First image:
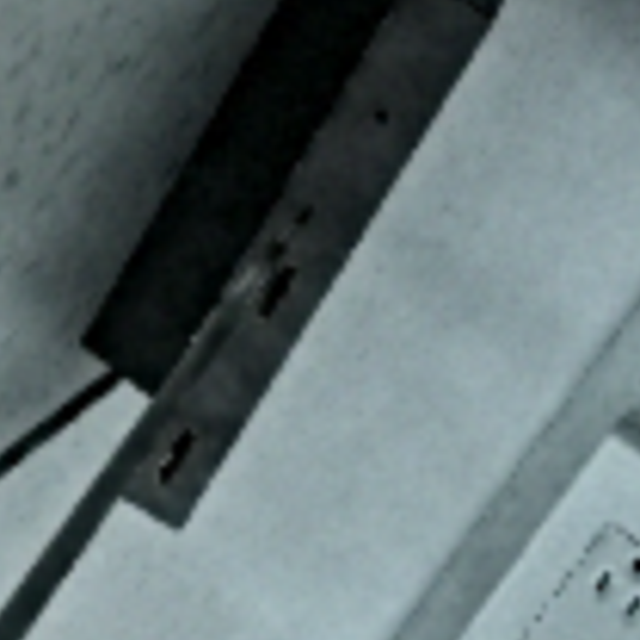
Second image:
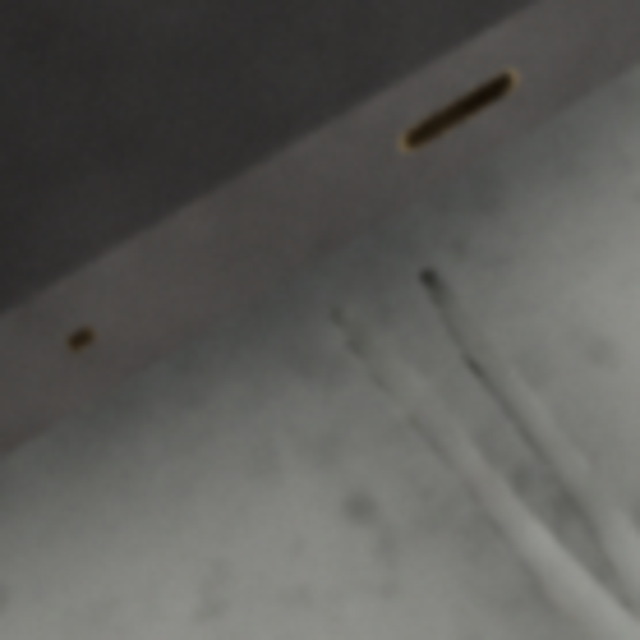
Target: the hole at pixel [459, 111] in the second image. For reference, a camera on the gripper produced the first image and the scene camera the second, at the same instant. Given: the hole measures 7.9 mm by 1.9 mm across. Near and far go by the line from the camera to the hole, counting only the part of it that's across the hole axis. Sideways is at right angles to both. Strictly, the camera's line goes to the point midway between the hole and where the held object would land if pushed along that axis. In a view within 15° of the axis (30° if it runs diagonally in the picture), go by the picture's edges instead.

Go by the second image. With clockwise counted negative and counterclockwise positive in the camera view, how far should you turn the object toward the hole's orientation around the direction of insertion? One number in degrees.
+16.6°
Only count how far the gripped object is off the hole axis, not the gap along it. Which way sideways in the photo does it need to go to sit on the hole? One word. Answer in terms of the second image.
right
